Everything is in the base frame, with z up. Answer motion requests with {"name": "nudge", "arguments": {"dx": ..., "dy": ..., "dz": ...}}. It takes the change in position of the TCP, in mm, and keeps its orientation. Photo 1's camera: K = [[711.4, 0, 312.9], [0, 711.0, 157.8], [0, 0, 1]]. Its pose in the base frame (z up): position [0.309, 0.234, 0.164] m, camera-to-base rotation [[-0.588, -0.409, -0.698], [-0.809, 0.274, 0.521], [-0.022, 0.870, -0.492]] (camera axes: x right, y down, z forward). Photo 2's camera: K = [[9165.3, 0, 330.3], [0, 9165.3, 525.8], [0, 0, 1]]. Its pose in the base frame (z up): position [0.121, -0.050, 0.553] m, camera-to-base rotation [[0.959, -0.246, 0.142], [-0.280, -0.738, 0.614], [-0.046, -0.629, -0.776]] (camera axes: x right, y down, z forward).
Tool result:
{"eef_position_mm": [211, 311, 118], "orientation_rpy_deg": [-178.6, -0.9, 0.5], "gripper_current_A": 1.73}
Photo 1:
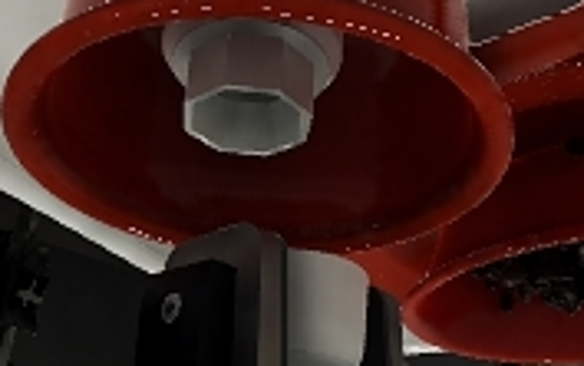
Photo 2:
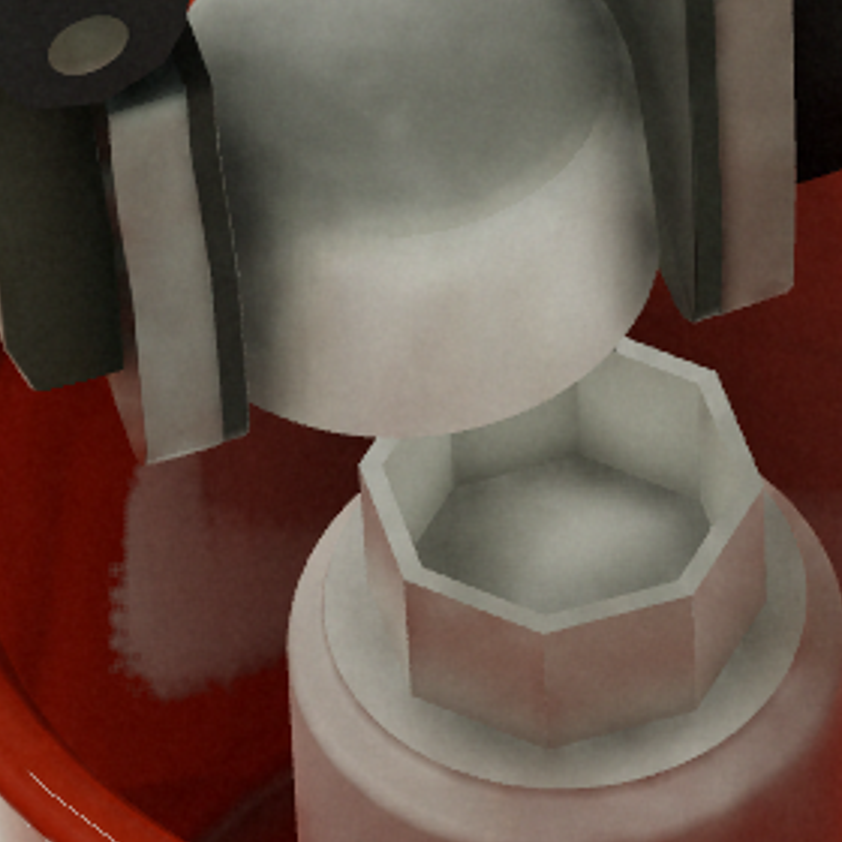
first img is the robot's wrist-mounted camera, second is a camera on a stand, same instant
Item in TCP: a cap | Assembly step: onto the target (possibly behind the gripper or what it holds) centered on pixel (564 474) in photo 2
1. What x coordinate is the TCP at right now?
211
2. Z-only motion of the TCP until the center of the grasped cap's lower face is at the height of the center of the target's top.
{"name": "nudge", "arguments": {"dx": 0, "dy": 0, "dz": -30}}
